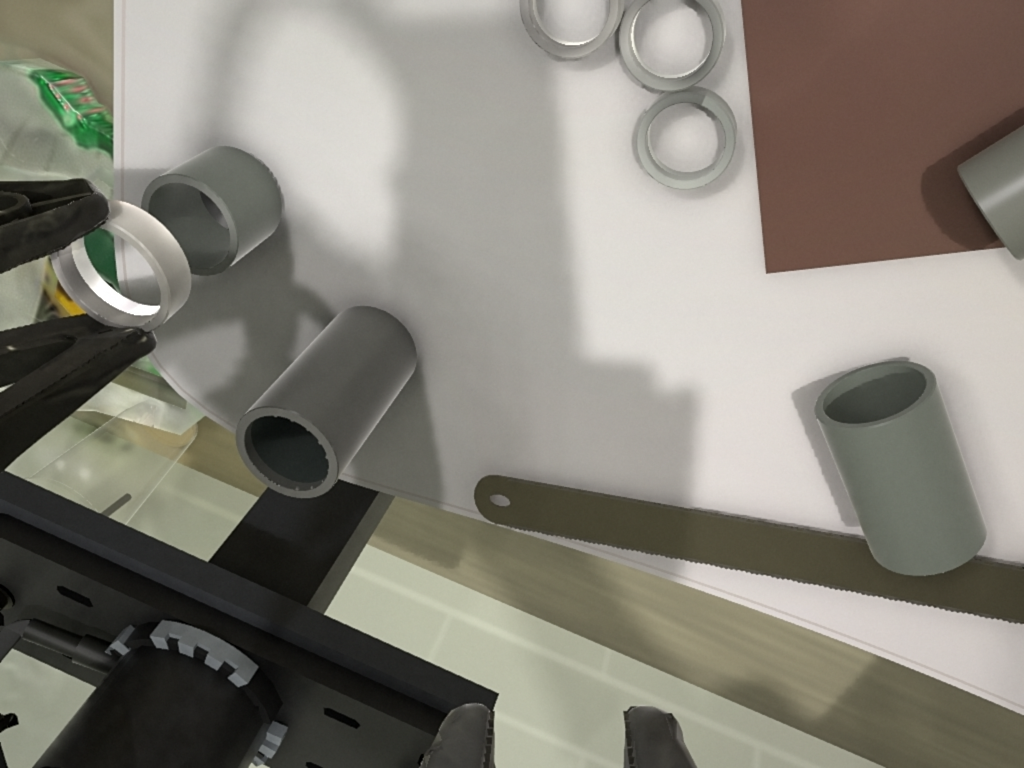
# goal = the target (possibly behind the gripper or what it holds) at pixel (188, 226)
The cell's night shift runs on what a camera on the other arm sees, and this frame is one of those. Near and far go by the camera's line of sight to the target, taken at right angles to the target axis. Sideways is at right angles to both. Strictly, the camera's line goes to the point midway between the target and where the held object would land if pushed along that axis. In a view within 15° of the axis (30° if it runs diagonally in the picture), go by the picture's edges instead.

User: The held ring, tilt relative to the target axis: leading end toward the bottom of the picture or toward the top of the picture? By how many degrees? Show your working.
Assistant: Leading end at (133, 258)
10 mm back along its center line: (102, 283)
If it were straight, that would be at (101, 279)
The difference has a component of 3.4 px toward the bottom of the picture
At about 5.51 px/mm, that's 3.4 / 5.51 = 0.6 mm
Its back end leans asin(0.6 / 10) = 3° that way, so its leading end points toward the top of the picture
So: 3° up
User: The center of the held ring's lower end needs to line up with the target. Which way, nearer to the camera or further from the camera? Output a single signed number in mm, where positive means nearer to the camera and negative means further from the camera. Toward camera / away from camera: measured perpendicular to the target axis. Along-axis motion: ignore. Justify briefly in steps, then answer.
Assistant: Leading end at (133, 258), target at (188, 226)
Gap along the axis ≈ 32.0 mm
Pushed straight on, it lands at (218, 202)
Its miss has a component of 38.9 px nearer to the camera
Scale that way ≈ 3.25 px/mm
Offset = 38.9 / 3.25 = 12.0 mm
So: -12.0
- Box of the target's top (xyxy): [139, 173, 238, 276]
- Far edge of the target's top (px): (155, 249)
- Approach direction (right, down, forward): [0.27, -0.52, 0.81]
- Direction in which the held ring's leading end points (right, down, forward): [0.27, -0.58, 0.77]
